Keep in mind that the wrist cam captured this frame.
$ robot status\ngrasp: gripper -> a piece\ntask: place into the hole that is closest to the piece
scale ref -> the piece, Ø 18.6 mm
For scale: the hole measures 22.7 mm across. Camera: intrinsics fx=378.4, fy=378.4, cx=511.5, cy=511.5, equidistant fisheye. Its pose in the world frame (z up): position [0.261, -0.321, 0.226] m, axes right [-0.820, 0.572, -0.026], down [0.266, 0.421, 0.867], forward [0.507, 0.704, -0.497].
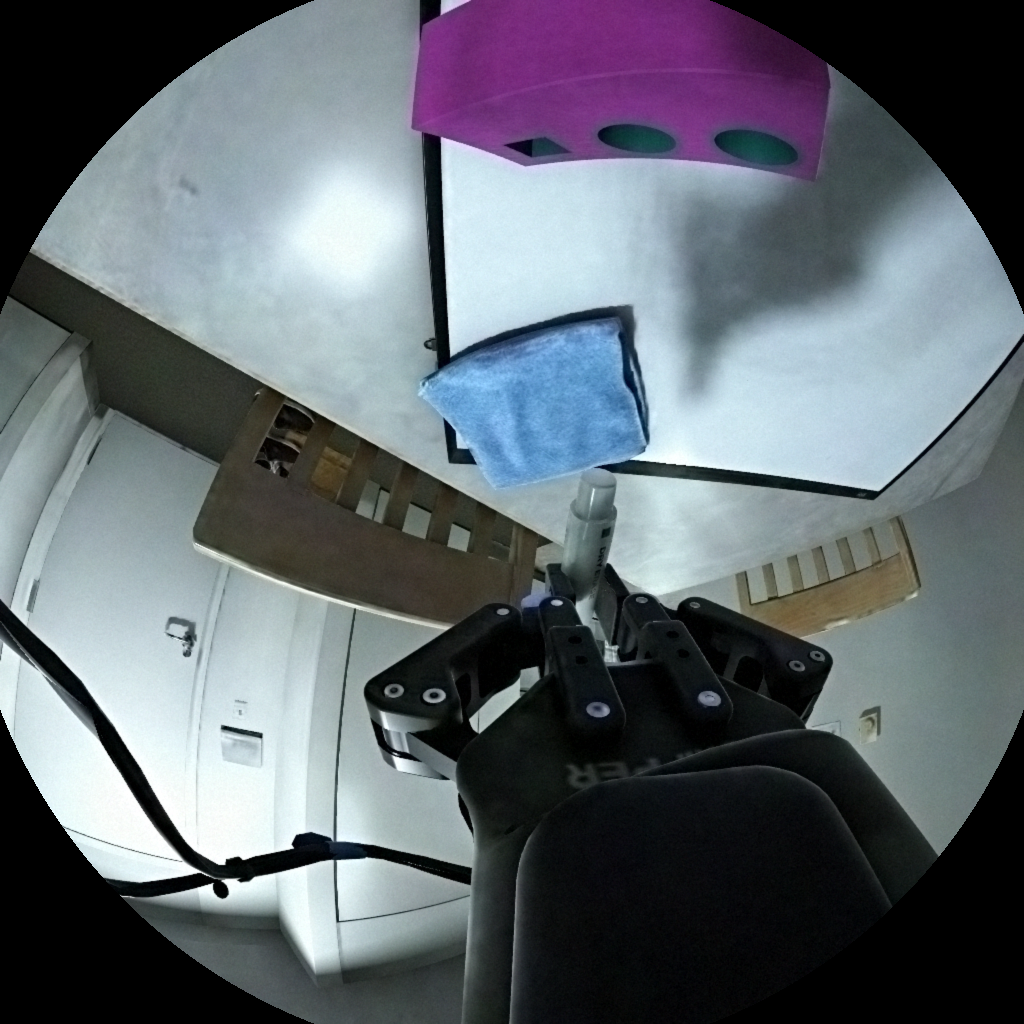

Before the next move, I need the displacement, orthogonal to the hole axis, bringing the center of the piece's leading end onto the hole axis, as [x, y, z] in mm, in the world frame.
[-0.2, 0.2, -0.1]
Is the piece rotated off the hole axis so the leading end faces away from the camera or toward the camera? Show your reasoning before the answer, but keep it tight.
If it were straight, the piece would be seen about 117° from end-on
It's seen about 121° from end-on
Its back end leans 121 - 117 = 4° away from the camera, so its leading end points toward the camera
=> toward
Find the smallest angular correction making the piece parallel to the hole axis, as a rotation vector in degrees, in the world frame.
[3, -1, -2]
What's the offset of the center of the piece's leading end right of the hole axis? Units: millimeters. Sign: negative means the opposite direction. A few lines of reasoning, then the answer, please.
Leading end at (599, 476), hole at (636, 139)
Gap along the axis ≈ 113.0 mm
Pushed straight in, it lands at (636, 139)
Its miss has a component of 0.8 px left
Scale that way ≈ 3.49 px/mm
Offset = 0.8 / 3.49 = 0.2 mm
=> -0.2
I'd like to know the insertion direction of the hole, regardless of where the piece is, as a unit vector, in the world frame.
[-0.54, -0.72, -0.44]
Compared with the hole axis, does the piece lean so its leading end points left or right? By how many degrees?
left, 1°
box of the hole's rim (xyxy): [597, 124, 676, 152]
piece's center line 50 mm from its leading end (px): (581, 575)
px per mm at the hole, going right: 3.5
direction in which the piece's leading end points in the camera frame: [0.01, -0.80, -0.60]
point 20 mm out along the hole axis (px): (634, 196)
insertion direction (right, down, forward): [0.04, -0.83, -0.56]
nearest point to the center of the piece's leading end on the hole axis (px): (599, 476)
